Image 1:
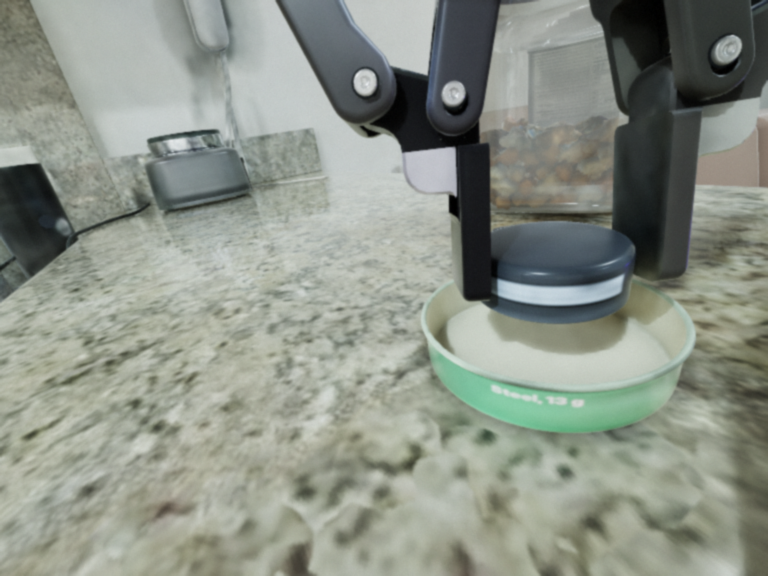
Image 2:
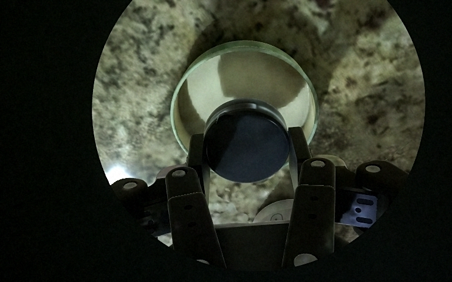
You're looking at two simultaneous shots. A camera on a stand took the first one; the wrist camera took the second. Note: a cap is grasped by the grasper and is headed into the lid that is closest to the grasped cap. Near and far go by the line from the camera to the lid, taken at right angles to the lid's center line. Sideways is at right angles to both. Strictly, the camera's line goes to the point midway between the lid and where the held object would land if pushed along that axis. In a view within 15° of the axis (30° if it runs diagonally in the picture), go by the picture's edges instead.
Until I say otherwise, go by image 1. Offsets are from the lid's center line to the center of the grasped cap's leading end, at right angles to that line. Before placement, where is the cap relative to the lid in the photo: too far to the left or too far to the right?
It's too far to the right.
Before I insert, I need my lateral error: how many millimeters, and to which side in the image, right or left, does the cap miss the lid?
1.4 mm, right
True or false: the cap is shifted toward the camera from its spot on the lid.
True
